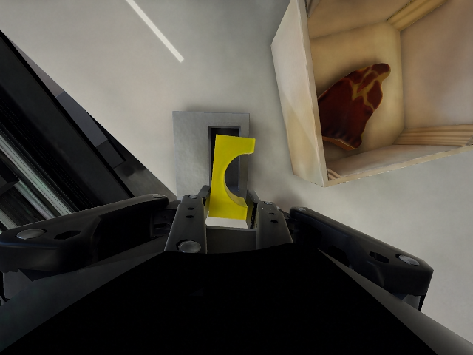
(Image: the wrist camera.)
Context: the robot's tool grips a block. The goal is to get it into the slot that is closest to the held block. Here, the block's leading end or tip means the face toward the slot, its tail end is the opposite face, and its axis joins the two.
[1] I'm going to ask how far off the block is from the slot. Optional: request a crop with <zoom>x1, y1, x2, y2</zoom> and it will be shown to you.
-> <zoom>140, 80, 310, 250</zoom>
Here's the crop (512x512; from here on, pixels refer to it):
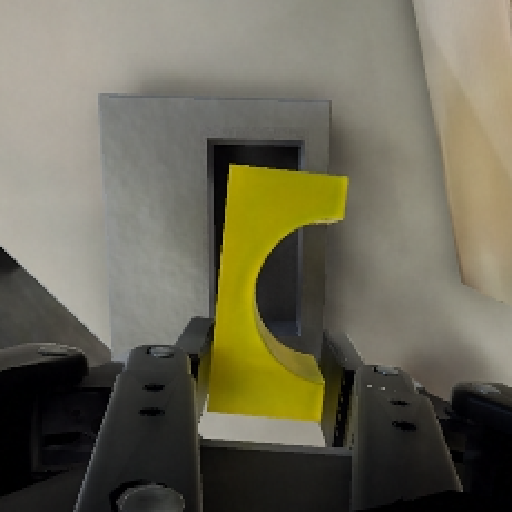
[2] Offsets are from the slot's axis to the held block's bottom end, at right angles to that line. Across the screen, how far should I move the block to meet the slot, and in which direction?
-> 5.6 mm to the left
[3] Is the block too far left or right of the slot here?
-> right
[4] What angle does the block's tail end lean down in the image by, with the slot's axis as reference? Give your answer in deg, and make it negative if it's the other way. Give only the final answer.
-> -5
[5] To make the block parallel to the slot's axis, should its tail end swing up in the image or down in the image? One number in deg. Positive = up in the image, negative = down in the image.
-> -5
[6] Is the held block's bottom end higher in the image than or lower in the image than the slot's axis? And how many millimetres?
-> 12.6 mm lower
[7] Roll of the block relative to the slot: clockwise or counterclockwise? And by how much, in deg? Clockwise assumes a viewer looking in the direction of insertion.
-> 6° clockwise
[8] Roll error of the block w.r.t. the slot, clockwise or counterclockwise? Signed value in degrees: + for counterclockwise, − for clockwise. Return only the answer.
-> -6
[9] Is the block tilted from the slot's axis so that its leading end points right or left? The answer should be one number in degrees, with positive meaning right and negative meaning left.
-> 0
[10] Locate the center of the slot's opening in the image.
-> (255, 241)
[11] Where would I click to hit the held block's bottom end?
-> (274, 285)
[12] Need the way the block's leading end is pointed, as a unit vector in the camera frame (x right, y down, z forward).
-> [-0.05, -0.10, 0.99]
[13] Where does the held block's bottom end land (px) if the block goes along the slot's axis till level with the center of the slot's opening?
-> (273, 281)
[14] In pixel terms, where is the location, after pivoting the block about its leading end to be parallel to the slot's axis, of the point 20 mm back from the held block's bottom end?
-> (275, 299)
